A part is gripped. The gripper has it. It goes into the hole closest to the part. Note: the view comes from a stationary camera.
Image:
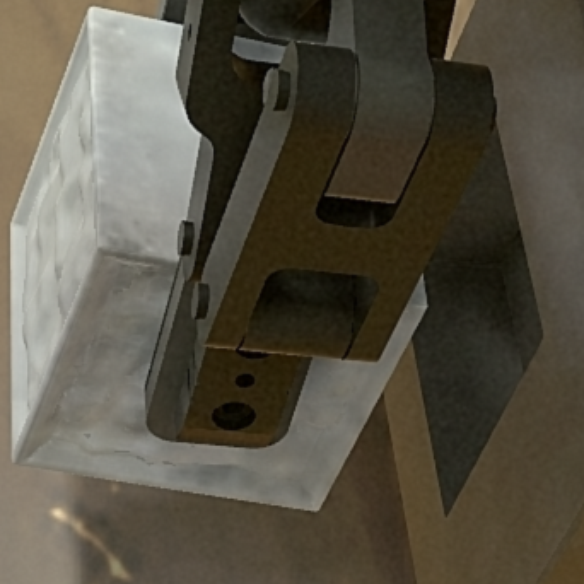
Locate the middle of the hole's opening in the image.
[464, 294]

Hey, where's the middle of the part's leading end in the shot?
[358, 290]

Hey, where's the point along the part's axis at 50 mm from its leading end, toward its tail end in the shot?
[61, 235]

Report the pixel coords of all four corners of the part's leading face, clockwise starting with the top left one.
[396, 67], [433, 307], [320, 514], [293, 276]

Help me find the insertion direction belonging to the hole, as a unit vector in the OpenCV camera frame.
[0.95, 0.04, 0.29]

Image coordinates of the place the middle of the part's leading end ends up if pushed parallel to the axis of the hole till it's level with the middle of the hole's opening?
[463, 296]

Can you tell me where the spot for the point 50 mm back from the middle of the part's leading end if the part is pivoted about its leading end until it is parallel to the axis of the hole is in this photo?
[55, 274]

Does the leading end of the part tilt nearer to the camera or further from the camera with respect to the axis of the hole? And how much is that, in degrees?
further, 1 deg

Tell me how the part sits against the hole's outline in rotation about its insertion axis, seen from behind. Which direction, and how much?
Counterclockwise, 6 degrees

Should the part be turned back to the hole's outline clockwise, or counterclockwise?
clockwise

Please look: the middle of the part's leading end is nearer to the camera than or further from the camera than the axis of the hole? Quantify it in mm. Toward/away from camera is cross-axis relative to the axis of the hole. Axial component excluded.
further, 0.4 mm

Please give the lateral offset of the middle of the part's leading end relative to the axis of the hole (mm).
0.5 mm

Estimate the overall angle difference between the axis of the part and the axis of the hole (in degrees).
7 deg
